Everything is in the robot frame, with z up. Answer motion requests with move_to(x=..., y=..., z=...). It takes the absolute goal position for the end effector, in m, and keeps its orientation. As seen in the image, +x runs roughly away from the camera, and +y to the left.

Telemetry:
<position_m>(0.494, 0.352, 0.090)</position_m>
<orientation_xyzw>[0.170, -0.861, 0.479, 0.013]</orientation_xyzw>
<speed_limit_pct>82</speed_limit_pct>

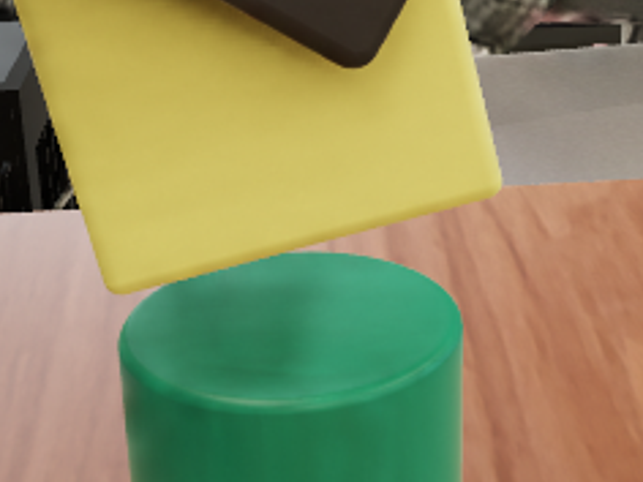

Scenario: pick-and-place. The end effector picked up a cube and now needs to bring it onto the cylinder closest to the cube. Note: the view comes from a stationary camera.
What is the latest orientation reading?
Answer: [0.170, -0.861, 0.479, 0.013]
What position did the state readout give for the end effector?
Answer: (0.494, 0.352, 0.090)
